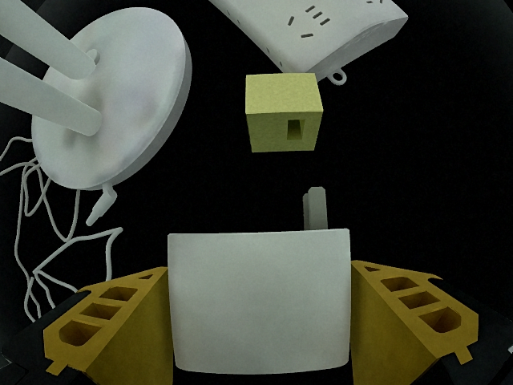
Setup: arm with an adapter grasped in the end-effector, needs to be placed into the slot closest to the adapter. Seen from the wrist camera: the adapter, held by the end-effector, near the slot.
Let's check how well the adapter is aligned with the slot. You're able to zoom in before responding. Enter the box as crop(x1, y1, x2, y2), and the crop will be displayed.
crop(140, 70, 430, 360)
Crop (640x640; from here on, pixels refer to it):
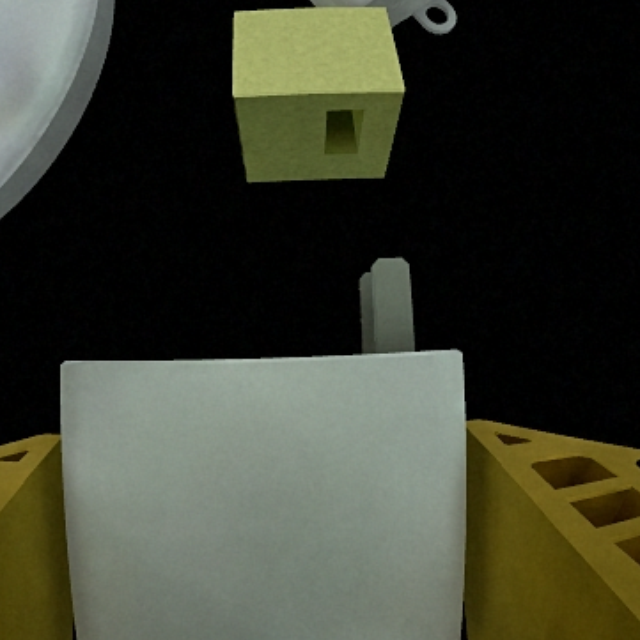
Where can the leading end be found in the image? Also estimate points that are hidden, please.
(381, 266)
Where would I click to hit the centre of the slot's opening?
(343, 133)
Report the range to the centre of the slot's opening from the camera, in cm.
11.5 cm
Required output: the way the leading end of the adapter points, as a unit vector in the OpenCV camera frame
[-0.03, -0.98, 0.19]
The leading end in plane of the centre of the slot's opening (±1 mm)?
no
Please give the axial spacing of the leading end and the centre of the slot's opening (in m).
0.0304 m
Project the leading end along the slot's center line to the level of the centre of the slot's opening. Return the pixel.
(364, 129)
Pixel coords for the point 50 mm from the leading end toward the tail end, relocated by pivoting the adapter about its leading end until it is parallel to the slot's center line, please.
(401, 555)
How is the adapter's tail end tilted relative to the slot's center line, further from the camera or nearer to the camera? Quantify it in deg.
further, 12 degrees
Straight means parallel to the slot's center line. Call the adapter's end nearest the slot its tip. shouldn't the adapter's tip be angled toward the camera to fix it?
no
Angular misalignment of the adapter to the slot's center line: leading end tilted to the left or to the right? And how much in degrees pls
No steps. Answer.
right, 2 degrees
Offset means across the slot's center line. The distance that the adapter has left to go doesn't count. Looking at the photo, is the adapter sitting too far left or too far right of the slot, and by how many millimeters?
Too far right, 4.4 mm
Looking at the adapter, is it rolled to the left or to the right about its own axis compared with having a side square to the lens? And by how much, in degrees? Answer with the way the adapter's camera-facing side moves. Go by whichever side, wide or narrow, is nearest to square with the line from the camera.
right, 12 degrees
